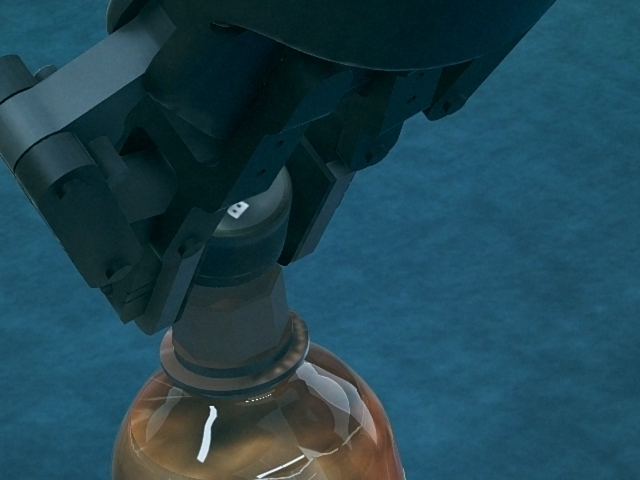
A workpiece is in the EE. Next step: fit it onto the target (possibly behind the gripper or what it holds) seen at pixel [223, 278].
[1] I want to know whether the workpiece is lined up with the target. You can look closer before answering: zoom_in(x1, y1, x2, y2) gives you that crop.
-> zoom_in(90, 140, 320, 370)
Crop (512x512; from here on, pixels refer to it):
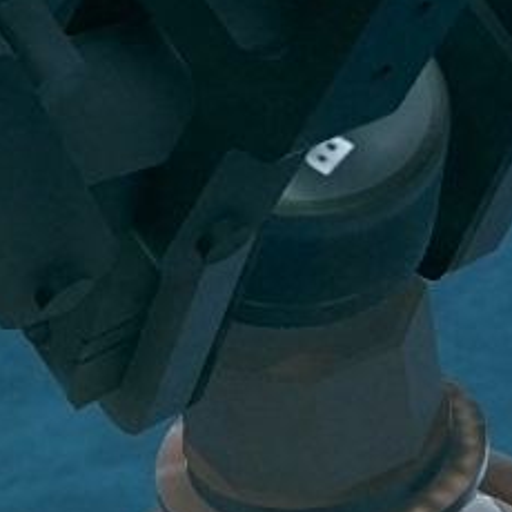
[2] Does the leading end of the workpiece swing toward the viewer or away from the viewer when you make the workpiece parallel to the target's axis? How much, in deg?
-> toward, 19 degrees
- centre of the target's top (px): (297, 308)
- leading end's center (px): (272, 201)
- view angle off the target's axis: 55 degrees
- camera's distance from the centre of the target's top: 51.7 cm
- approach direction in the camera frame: [0.11, 0.81, 0.57]
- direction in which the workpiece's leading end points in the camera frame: [-0.15, 0.61, 0.78]
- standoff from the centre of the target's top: 12.5 mm
